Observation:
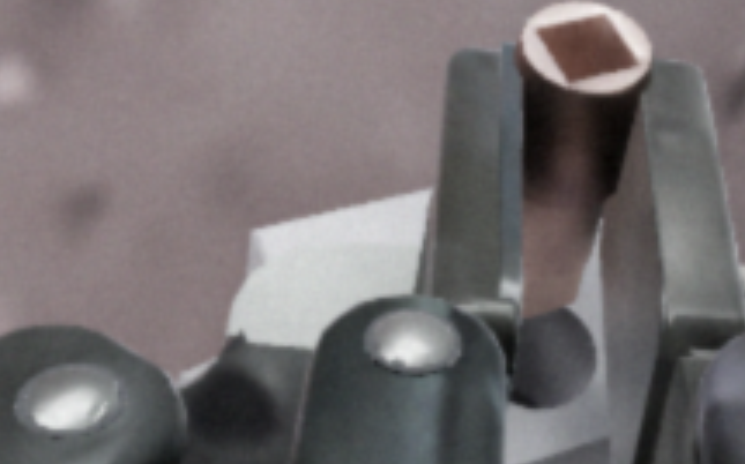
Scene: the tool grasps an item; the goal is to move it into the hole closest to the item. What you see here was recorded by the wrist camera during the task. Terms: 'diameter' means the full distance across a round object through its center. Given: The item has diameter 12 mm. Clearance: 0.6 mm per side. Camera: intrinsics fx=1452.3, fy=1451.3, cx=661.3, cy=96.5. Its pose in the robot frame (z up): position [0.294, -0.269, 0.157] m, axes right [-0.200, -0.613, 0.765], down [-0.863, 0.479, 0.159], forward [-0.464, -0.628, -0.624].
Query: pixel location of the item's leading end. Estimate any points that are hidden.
(536, 289)

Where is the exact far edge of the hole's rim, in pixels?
(555, 301)

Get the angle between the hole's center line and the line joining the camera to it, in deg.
31.5

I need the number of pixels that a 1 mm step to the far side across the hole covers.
8.4

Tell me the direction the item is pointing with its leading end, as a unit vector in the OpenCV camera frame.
[-0.19, 0.70, 0.69]

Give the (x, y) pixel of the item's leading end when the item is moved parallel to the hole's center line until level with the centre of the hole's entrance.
(522, 325)

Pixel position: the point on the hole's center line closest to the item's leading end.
(550, 315)

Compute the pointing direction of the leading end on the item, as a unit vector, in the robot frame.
[-0.89, 0.01, -0.46]

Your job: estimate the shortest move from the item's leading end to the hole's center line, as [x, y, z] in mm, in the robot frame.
[-1.7, 1.2, 2.4]

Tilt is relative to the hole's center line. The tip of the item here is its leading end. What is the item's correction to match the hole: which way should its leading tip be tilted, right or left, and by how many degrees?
Left, 6.2 degrees

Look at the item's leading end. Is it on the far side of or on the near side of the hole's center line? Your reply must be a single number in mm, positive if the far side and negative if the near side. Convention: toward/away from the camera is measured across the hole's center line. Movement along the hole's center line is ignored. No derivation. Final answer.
2.2

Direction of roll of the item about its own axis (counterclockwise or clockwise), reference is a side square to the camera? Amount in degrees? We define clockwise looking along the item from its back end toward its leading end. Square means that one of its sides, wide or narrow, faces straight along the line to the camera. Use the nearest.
34.2° counterclockwise

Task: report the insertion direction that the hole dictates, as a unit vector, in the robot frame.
[-0.82, 0.00, -0.57]

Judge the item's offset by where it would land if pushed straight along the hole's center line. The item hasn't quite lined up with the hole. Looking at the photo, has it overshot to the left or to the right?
It has overshot to the left.

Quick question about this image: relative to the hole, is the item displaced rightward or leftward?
It's displaced leftward.

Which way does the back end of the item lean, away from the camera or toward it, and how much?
Away from the camera, 3.5 degrees.
